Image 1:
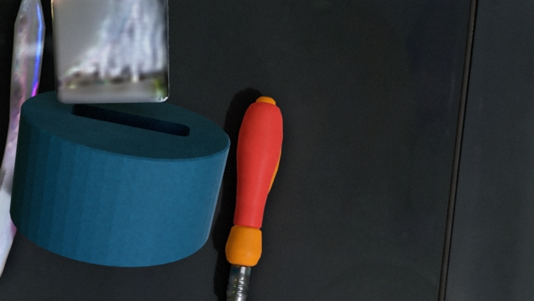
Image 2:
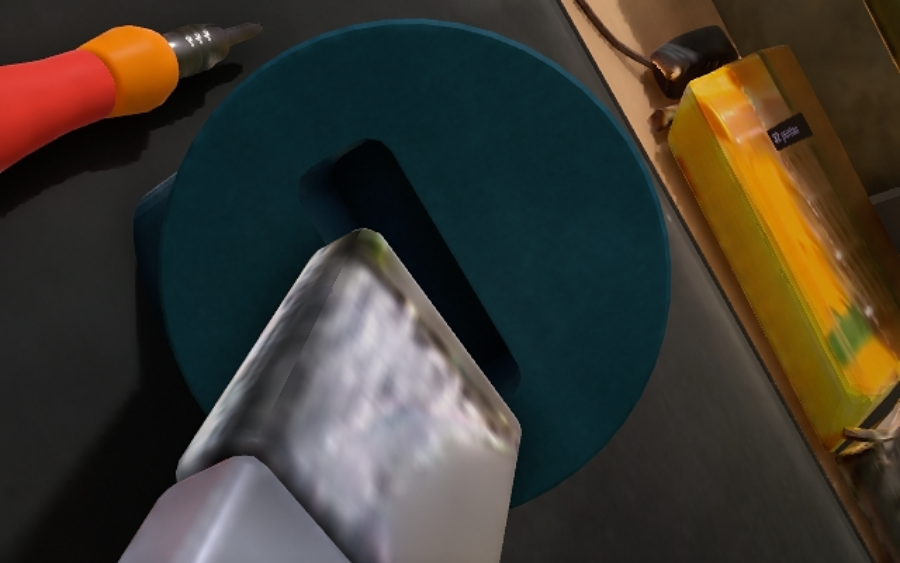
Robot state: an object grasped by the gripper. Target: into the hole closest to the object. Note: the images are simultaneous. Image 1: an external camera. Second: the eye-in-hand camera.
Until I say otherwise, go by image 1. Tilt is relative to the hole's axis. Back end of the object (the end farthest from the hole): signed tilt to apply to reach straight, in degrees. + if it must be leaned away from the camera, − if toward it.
-16.0°

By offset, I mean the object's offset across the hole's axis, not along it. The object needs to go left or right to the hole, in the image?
Right

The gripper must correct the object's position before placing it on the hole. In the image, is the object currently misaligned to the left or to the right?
To the left

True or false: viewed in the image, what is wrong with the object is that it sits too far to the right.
False

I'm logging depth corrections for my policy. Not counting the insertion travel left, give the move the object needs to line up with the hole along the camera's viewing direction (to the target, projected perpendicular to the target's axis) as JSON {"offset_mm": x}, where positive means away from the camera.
{"offset_mm": -2.0}

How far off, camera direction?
2.0 mm too far from the camera.

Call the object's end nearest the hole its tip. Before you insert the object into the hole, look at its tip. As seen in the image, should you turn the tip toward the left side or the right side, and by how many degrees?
The left side, 10.9 degrees

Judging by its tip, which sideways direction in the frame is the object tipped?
Right

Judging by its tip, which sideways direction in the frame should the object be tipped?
Left
